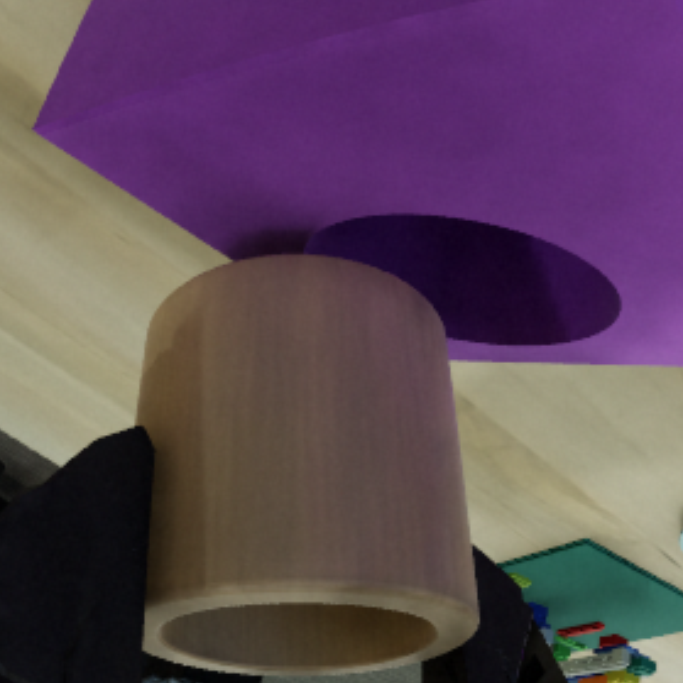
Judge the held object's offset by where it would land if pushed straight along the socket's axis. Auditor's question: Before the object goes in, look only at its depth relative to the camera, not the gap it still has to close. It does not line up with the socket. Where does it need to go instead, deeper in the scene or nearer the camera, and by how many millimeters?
Nearer the camera, 10.5 mm
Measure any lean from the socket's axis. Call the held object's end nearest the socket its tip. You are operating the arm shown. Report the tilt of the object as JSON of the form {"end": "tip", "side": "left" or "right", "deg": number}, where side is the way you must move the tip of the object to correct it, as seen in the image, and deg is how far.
{"end": "tip", "side": "right", "deg": 13}
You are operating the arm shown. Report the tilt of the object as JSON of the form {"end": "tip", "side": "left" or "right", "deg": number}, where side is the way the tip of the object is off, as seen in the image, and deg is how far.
{"end": "tip", "side": "left", "deg": 13}
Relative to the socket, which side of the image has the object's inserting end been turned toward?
Left
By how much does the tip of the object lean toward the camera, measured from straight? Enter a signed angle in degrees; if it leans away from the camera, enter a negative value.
-20°
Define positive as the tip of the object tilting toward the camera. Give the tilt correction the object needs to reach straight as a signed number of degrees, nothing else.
20
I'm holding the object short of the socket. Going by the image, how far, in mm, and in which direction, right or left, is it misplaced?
28.2 mm, left
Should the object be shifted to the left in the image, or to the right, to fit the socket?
It should be shifted to the right.
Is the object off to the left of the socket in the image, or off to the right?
It's off to the left.
